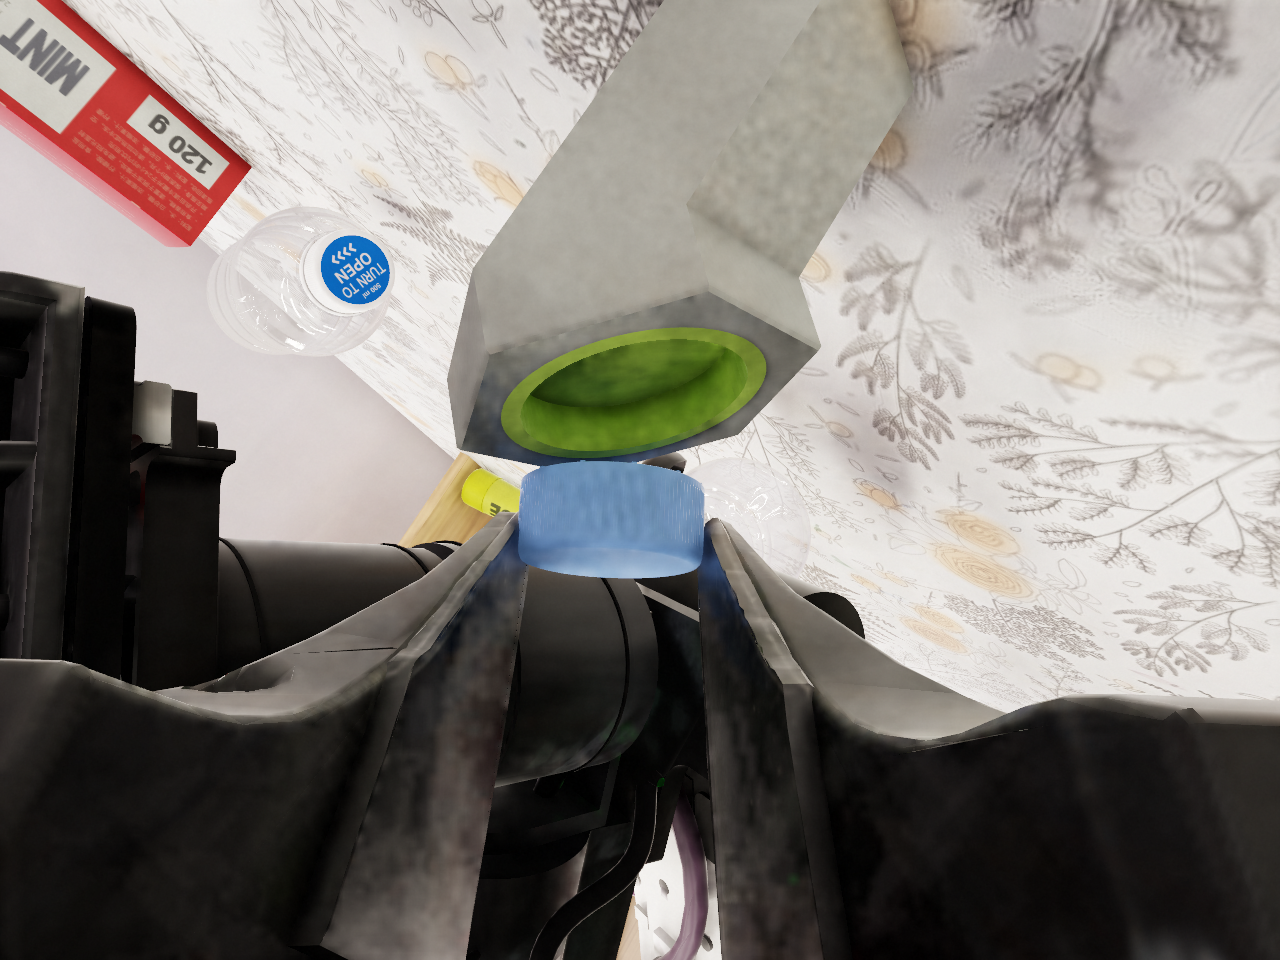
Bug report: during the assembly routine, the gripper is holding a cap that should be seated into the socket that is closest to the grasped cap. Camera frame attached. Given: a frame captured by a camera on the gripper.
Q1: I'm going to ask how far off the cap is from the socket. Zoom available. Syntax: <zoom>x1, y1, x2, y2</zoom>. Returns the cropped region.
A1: <zoom>380, 200, 870, 690</zoom>
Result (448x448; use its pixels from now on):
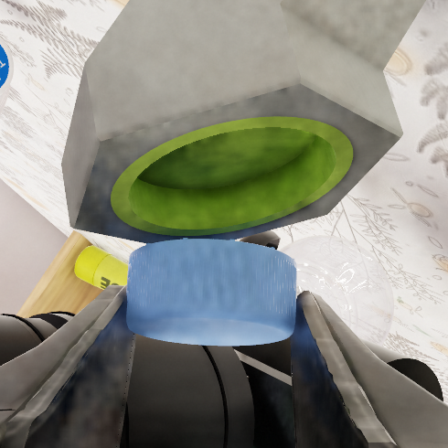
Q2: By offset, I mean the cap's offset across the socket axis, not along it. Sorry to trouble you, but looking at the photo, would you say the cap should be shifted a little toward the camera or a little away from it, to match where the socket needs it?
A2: toward
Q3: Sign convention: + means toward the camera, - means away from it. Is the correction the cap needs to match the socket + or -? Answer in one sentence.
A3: The correction is +.
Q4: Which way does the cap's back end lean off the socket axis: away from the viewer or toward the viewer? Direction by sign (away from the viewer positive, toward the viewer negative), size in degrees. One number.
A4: +4
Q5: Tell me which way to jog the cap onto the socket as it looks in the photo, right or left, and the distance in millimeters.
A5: Right, 6.6 millimeters
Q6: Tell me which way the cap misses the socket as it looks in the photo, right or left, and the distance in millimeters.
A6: Left, 6.6 millimeters
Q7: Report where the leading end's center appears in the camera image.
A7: (213, 262)
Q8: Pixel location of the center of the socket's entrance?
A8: (233, 184)
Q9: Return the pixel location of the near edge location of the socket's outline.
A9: (225, 132)
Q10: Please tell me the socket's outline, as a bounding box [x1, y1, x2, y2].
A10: [128, 127, 335, 229]
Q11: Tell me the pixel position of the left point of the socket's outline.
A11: (130, 207)
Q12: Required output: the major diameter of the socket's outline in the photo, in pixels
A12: 212 px
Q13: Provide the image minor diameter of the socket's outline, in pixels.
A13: 92 px
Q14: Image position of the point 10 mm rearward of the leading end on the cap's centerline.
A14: (210, 312)
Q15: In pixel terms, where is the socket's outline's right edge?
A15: (336, 161)
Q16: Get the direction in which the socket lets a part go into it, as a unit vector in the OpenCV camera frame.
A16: [-0.21, -0.92, 0.34]
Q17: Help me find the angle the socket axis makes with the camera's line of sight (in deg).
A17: 65°
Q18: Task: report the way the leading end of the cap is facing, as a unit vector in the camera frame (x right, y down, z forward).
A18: [0.04, -0.96, 0.28]
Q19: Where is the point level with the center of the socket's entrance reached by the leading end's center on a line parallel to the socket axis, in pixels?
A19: (209, 242)
